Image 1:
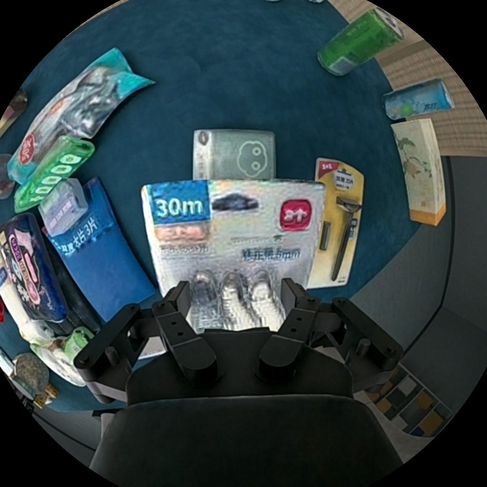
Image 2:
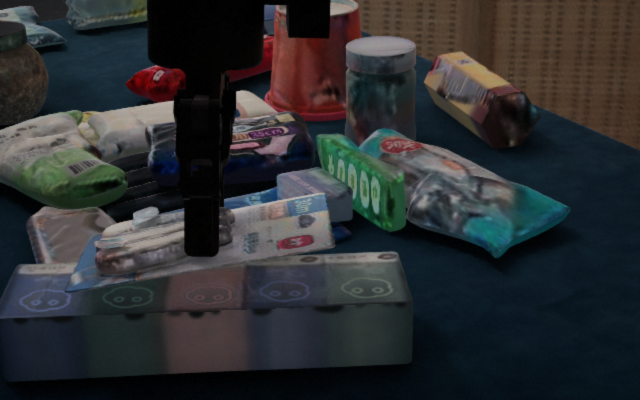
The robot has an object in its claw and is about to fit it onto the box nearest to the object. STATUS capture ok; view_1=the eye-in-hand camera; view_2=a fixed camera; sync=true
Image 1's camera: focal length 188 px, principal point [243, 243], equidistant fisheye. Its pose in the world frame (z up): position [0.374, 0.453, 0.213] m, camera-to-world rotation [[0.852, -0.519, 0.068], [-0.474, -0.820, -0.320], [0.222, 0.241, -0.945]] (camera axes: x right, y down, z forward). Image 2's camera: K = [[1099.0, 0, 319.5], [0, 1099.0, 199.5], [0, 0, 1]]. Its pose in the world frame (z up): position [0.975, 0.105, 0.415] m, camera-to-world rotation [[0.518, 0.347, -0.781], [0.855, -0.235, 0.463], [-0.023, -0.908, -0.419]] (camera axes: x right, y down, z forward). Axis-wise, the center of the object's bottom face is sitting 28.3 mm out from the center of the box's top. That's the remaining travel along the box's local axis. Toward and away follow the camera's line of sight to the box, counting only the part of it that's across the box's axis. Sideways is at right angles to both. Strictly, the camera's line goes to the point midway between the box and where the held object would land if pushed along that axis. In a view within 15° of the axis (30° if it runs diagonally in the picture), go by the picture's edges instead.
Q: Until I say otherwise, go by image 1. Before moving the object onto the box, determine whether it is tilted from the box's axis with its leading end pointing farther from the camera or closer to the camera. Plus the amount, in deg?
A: closer, 5°
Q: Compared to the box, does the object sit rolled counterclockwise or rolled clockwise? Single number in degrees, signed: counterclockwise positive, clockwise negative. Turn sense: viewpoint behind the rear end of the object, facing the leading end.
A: 1
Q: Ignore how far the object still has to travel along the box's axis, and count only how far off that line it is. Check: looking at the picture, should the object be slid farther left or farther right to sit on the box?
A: Farther right
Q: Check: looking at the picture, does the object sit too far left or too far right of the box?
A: Too far left
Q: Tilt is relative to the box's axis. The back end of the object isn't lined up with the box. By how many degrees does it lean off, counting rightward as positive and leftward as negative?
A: -12°
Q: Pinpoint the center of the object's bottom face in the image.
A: [236, 290]
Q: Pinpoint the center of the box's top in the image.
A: [236, 275]
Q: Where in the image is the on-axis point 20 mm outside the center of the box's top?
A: [240, 284]
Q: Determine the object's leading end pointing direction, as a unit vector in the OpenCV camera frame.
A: [-0.06, -0.39, 0.92]
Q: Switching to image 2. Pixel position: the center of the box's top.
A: [206, 282]
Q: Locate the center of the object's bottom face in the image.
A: [203, 242]
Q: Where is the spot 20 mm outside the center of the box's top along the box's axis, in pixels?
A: [204, 256]
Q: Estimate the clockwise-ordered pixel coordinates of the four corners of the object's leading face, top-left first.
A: [91, 237], [325, 193], [335, 247], [58, 299]
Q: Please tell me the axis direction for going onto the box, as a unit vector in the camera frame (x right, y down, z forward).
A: [0.02, 0.91, 0.42]
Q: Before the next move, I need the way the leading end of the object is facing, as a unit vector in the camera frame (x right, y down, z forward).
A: [0.18, 0.95, 0.27]
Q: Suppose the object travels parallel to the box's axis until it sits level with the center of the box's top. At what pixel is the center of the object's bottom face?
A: [205, 278]
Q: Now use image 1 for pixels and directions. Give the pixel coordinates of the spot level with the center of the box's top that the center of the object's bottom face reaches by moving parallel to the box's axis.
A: [230, 276]
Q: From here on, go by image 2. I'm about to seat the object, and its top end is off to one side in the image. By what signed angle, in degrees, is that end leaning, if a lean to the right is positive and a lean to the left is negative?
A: -8°
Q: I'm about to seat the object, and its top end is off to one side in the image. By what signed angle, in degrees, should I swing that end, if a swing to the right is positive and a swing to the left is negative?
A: 8°
